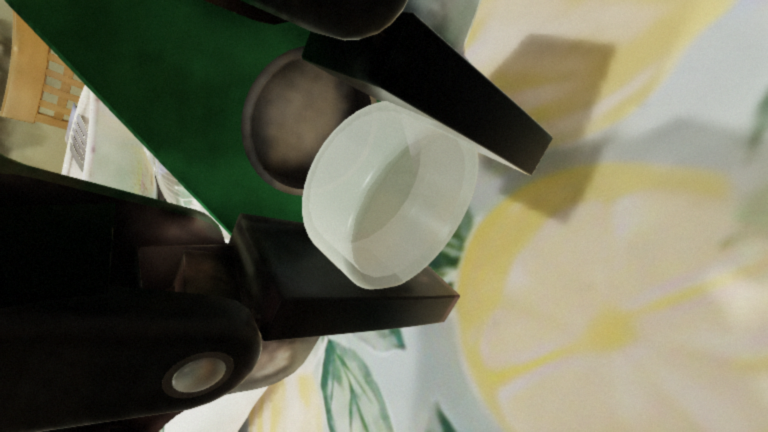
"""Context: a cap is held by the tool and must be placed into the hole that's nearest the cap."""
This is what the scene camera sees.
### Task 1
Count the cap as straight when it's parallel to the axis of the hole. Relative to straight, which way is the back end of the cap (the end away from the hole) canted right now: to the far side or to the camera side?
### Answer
Far side

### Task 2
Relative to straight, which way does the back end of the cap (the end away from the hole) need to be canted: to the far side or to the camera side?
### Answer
Camera side

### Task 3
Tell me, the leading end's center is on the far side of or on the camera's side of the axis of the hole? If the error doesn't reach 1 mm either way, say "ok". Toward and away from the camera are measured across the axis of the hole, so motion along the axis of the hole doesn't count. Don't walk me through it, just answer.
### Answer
camera's side

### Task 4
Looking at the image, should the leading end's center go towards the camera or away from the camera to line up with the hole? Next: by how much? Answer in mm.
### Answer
3 mm away

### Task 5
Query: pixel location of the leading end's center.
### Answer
(371, 182)

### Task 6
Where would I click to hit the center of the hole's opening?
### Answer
(318, 128)

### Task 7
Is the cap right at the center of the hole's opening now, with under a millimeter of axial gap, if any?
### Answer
no

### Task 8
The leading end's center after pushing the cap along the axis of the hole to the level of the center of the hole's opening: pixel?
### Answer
(299, 133)

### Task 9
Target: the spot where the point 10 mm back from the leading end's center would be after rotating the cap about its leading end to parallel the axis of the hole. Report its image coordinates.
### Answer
(410, 209)

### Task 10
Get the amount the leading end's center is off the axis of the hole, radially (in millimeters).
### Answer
5
